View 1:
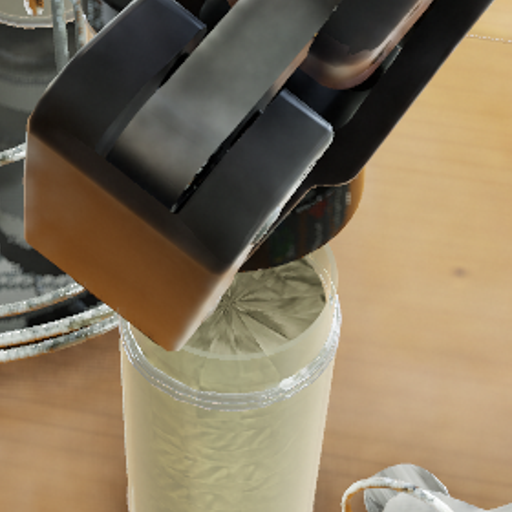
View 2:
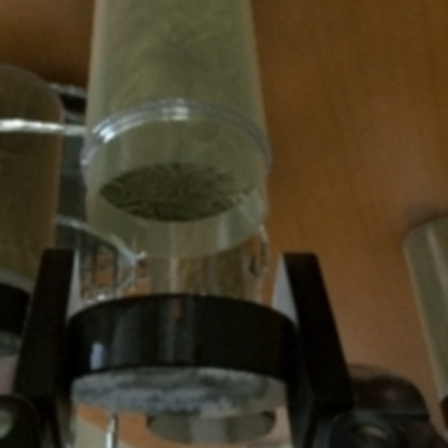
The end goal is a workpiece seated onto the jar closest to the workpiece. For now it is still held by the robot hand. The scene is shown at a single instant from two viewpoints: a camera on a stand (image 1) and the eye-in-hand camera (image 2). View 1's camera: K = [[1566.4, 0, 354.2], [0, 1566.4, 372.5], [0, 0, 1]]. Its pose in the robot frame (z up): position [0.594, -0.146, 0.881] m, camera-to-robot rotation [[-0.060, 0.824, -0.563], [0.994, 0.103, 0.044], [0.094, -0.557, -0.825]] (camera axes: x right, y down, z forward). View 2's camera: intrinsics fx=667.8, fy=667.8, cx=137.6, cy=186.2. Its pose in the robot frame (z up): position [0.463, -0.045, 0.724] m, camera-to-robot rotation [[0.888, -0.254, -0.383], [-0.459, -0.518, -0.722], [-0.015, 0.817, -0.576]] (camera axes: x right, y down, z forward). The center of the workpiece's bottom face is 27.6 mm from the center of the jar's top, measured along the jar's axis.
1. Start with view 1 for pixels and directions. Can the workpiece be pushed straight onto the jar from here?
No. Swing the workpiece's tail end 4.7° right and 3.9° closer to the camera, pivoting on its leading end. Then slide it straight on.
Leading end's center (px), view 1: (236, 177)
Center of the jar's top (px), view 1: (232, 272)
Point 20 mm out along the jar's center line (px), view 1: (235, 204)
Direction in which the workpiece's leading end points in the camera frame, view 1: [-0.01, 0.61, 0.79]
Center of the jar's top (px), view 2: (176, 214)
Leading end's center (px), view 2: (179, 332)
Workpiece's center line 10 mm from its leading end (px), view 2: (179, 383)
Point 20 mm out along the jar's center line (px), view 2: (178, 296)
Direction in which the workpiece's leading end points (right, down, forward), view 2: [0.03, -0.87, 0.49]
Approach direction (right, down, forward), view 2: [0.01, -0.82, 0.58]
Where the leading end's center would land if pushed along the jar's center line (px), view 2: (177, 214)
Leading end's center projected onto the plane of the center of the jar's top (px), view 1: (231, 273)
